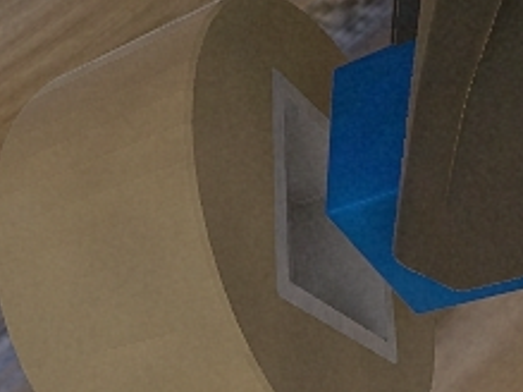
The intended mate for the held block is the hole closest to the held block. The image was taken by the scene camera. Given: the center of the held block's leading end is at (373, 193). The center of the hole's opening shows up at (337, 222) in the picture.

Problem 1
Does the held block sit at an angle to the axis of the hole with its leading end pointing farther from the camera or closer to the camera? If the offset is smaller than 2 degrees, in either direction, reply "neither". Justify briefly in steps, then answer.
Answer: If it were straight, the held block would be seen about 69° from end-on
It's seen about 69° from end-on
Its tail end leans 69 - 69 = 0°
=> neither
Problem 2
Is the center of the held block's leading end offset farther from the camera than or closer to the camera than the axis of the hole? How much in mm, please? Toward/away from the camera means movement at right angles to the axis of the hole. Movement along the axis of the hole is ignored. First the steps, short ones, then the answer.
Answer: Leading end at (373, 193), hole at (337, 222)
Gap along the axis ≈ 7.4 mm
Pushed straight in, it lands at (325, 208)
Its miss has a component of 7.9 px closer to the camera
Scale that way ≈ 2.94 px/mm
Offset = 7.9 / 2.94 = 2.7 mm
=> closer, 2.7 mm
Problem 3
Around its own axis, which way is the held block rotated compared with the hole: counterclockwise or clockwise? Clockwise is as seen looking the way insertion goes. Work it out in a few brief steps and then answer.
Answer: Across its leading end, its midline runs from (372, 270) to (374, 125)
Matched to the hole, that would run from (381, 278) to (366, 115)
So it's rolled about 12° clockwise
=> clockwise
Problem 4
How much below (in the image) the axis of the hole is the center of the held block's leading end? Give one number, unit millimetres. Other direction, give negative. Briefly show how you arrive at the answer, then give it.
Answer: Leading end at (373, 193), hole at (337, 222)
Gap along the axis ≈ 7.4 mm
Pushed straight in, it lands at (325, 208)
Its miss has a component of 16.9 px up in the image
Scale that way ≈ 7.12 px/mm
Offset = 16.9 / 7.12 = 2.4 mm
=> -2.4
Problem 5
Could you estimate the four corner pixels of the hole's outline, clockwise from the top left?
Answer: (283, 92), (375, 177), (388, 342), (288, 280)
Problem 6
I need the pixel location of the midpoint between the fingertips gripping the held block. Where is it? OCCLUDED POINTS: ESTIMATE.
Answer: (420, 186)
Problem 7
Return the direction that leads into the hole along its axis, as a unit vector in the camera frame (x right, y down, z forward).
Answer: [-0.83, 0.25, 0.50]
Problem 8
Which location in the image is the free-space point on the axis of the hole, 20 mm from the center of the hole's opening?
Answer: (473, 181)
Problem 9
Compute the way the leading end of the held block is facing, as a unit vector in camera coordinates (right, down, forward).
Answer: [-0.83, 0.26, 0.50]
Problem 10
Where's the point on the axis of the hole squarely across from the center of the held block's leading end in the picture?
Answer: (385, 207)
